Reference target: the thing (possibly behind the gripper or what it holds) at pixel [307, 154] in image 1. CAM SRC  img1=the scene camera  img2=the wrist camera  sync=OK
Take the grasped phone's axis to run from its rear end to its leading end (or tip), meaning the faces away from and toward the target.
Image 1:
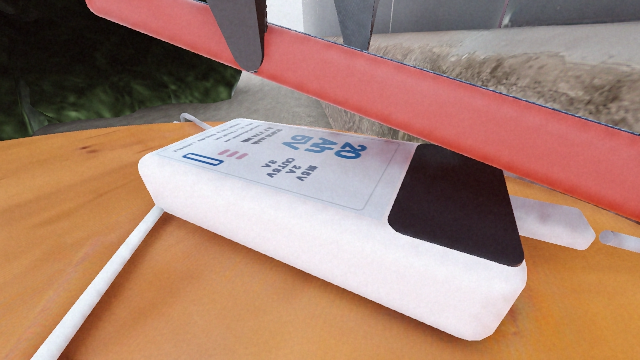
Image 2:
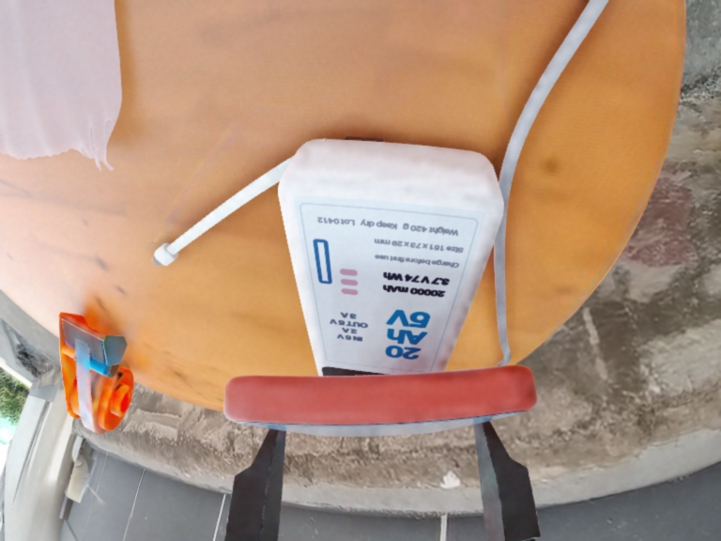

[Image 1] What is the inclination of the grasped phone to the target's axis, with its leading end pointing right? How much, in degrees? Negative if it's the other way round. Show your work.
Leading end at (362, 91)
10 mm back along its center line: (373, 60)
If it were straight, that would be at (364, 59)
The difference has a component of 9.1 px right
At about 3.12 px/mm, that's 9.1 / 3.12 = 2.9 mm
Its rear end leans asin(2.9 / 10) = 17° that way, so its leading end points left
Answer: -17

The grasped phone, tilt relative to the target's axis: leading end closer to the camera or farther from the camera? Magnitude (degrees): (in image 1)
Closer, 2°

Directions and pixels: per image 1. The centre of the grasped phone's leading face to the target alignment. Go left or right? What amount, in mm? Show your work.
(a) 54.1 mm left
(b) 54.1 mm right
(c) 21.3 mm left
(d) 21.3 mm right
Leading end at (362, 91), target at (307, 154)
Gap along the axis ≈ 26.5 mm
Pushed straight on, it lands at (359, 160)
Its miss has a component of 51.2 px right
Scale that way ≈ 2.4 px/mm
Offset = 51.2 / 2.4 = 21.3 mm
Answer: c

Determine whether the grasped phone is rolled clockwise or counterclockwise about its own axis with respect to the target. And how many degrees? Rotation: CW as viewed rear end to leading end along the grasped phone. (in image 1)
Counterclockwise, 1°

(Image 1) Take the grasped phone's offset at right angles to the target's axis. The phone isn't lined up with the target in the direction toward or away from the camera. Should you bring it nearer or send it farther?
Farther
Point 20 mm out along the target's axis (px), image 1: (304, 107)
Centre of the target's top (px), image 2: (380, 332)
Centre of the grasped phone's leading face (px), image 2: (379, 408)
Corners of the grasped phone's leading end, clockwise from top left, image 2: (213, 371), (545, 358), (435, 416), (322, 420)
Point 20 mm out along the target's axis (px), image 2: (374, 374)
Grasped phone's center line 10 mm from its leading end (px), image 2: (380, 430)
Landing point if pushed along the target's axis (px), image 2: (385, 357)

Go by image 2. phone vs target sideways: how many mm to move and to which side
3.9 mm, left

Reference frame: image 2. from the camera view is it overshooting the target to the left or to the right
to the right
